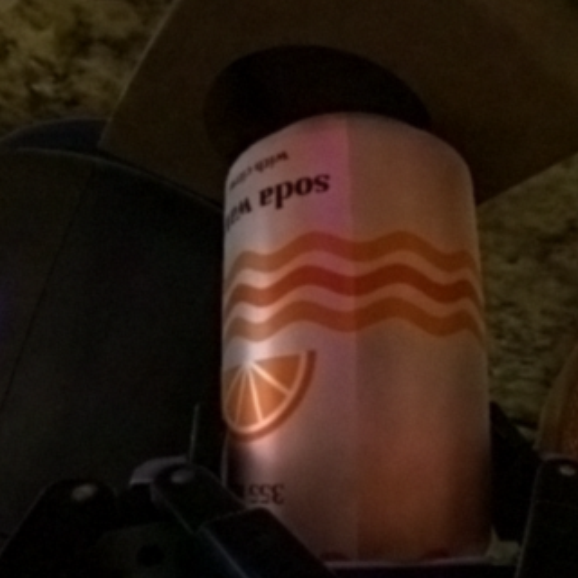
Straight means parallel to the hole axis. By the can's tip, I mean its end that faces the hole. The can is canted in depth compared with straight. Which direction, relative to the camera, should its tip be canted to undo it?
Away from the camera
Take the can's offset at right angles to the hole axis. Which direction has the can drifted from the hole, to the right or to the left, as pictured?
It has drifted to the right.
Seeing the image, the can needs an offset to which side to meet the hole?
The left
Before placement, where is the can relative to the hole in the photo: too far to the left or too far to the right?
It's too far to the right.
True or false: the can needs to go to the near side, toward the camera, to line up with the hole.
False
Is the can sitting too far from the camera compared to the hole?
No
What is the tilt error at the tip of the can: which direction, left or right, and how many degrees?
Left, 12°
